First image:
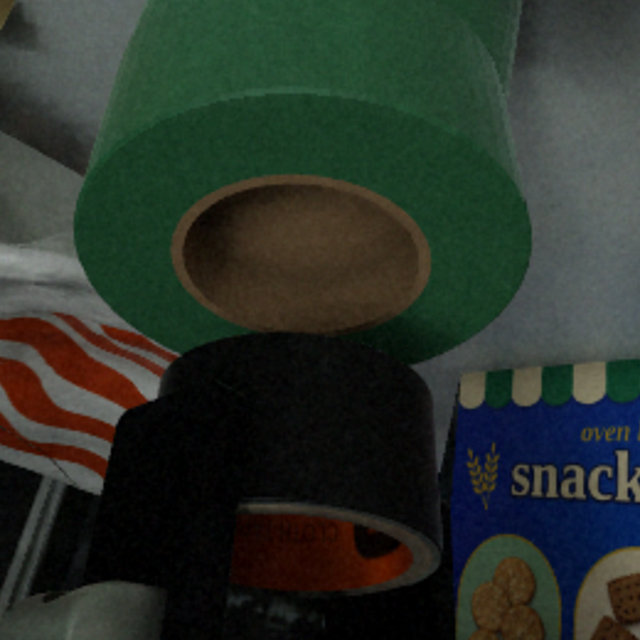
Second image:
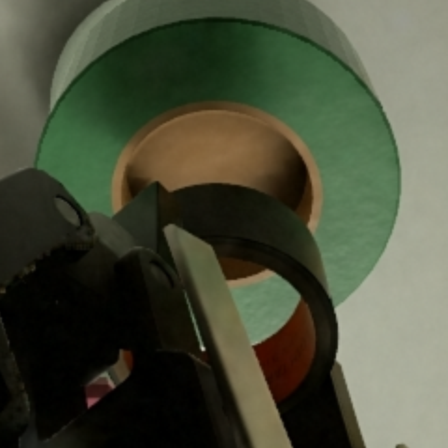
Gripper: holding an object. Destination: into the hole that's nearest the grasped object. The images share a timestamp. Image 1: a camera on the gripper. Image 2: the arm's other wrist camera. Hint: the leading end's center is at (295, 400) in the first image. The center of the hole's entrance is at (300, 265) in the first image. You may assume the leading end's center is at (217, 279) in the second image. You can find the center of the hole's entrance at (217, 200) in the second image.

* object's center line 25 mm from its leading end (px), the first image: (288, 553)
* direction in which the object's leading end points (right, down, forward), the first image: [0.05, -0.76, 0.65]
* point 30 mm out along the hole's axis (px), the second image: (218, 264)
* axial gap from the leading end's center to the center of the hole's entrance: 31.7 mm
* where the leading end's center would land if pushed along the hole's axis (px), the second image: (216, 211)
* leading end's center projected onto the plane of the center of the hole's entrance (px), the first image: (302, 256)
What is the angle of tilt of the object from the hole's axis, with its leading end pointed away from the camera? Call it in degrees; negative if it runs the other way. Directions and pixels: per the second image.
3
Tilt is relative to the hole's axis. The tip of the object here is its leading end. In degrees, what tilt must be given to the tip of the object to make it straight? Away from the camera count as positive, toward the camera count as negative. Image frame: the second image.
-3°
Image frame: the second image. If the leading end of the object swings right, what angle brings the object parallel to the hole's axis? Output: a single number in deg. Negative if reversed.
0
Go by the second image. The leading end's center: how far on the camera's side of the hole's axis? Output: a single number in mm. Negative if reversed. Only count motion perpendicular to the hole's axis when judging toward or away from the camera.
-3.0
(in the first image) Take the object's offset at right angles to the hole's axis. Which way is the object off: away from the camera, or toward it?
toward
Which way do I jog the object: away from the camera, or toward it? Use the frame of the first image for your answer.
away
